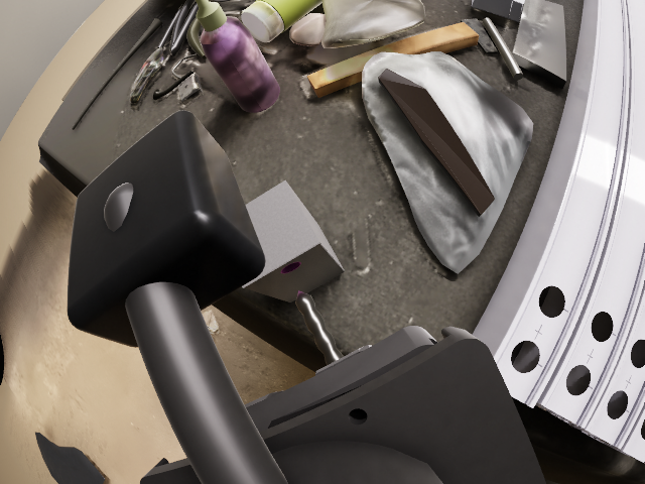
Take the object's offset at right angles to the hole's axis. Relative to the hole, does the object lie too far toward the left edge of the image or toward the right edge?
It lies too far toward the left edge.
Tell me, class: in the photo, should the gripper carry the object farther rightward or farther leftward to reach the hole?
It should carry it farther rightward.
